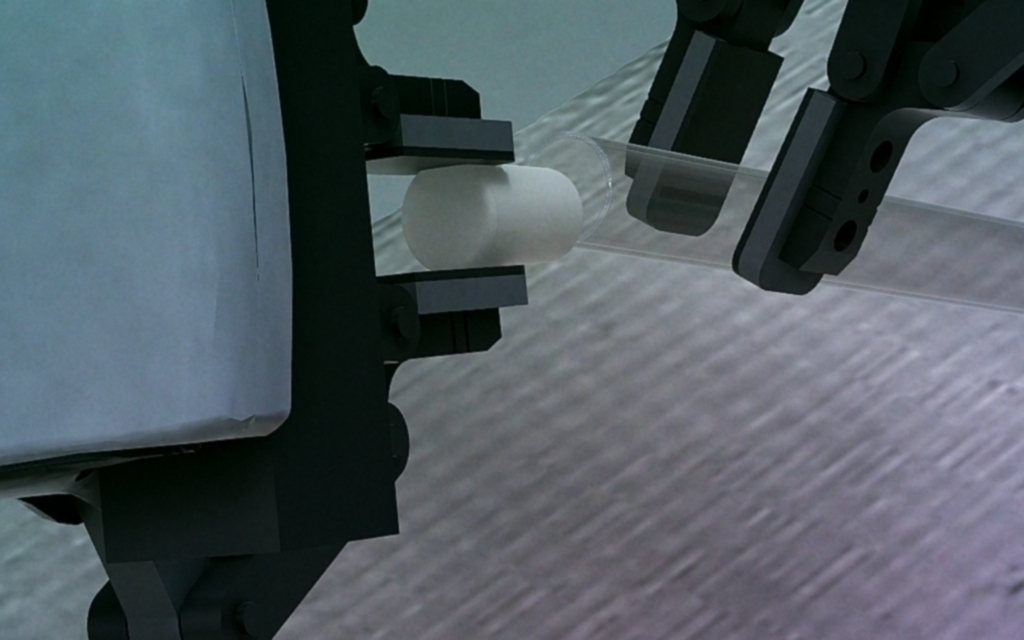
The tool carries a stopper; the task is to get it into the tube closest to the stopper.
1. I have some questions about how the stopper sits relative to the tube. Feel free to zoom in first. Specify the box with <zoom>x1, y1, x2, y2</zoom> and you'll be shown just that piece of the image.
<zoom>400, 80, 660, 340</zoom>
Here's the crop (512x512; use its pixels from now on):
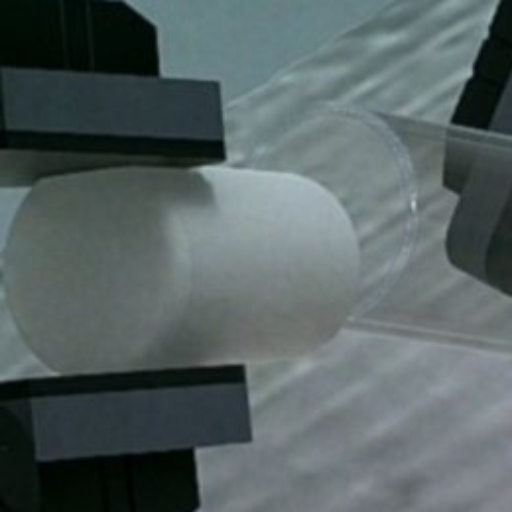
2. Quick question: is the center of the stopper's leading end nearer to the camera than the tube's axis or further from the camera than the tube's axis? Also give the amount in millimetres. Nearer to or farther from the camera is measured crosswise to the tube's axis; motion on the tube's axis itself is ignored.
2.1 mm nearer
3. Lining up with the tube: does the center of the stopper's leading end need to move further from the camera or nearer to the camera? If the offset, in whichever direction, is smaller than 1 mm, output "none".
Further
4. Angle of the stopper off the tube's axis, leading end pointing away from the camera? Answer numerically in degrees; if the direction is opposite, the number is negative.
2
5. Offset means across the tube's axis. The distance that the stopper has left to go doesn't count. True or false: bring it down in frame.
False
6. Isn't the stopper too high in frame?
No
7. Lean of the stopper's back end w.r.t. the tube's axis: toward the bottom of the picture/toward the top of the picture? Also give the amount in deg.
6 degrees down
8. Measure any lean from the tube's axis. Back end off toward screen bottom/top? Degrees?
Toward screen bottom, 6°
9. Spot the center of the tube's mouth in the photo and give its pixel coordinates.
[320, 214]
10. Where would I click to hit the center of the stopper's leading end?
[289, 266]
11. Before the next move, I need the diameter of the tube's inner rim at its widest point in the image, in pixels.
199
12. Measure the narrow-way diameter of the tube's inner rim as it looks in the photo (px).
162
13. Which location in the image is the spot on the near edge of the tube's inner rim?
[402, 227]
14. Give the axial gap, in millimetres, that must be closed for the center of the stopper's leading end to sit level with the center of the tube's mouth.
6.2 mm
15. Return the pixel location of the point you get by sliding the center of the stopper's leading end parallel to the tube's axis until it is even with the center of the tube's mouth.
[329, 273]
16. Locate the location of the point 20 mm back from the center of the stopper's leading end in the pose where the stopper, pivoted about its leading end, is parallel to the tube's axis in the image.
[155, 243]
